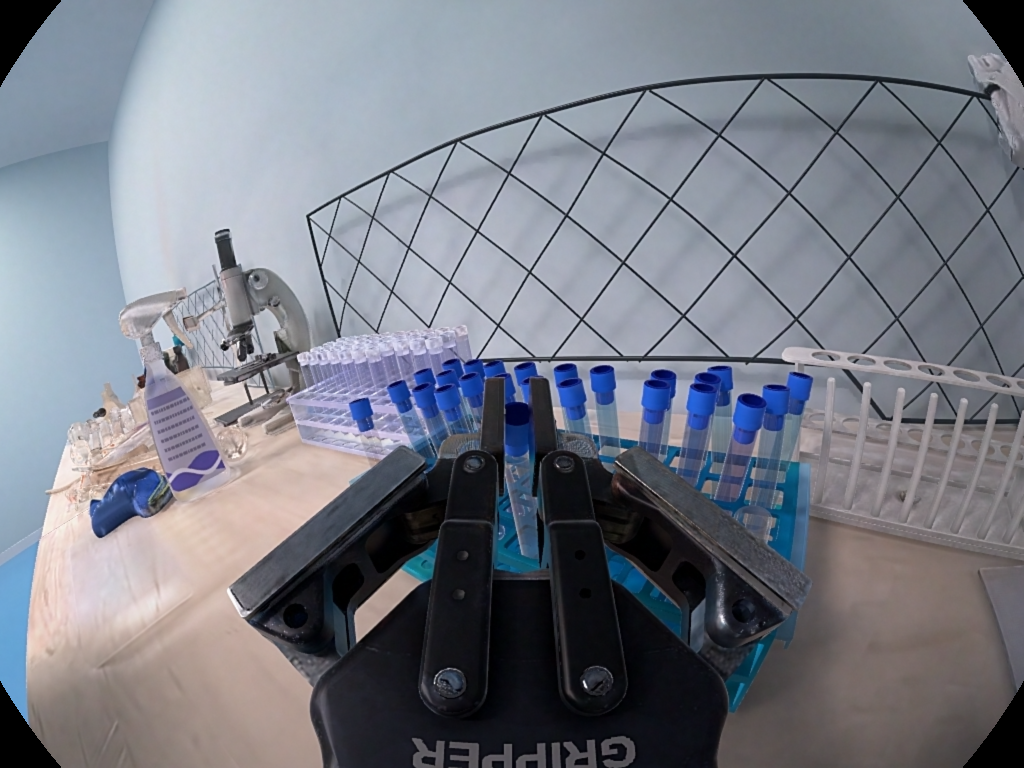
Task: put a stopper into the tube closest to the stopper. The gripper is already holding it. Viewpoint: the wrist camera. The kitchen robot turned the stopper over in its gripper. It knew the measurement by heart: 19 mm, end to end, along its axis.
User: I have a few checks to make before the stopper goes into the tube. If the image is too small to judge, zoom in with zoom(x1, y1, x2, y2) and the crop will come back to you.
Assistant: zoom(460, 390, 560, 490)
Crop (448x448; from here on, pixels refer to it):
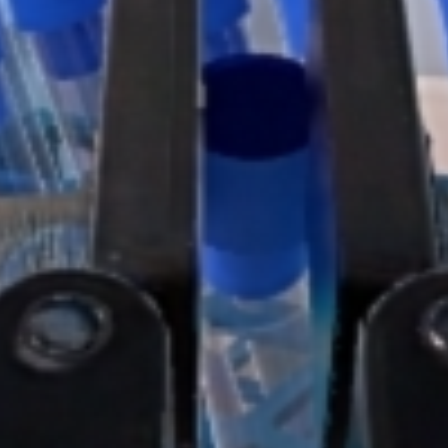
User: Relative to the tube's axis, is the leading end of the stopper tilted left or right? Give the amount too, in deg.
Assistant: 7° left
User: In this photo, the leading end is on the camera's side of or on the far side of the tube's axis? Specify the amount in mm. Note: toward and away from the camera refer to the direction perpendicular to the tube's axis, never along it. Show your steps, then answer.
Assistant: Leading end at (252,263), tube at (253,300)
Gap along the axis ≈ 3.9 mm
Pushed straight in, it lands at (259,301)
Its miss has a component of 2.1 px towards the camera
Scale that way ≈ 5.46 px/mm
Offset = 2.1 / 5.46 = 0.4 mm
=> 0.4 mm to the camera's side
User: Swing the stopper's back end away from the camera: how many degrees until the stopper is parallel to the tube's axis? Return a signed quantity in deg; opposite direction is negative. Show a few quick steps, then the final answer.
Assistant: If it were straight, the stopper would be seen about 62° from end-on
It's seen about 43° from end-on
Its back end leans 62 - 43 = 19° towards the camera, so its leading end points away from the camera
=> 19
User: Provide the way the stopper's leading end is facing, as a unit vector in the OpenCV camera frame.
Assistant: [0.00, 0.79, 0.61]
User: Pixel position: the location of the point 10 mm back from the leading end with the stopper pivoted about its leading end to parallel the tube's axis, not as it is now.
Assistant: (233,161)
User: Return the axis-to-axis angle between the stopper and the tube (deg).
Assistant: 21
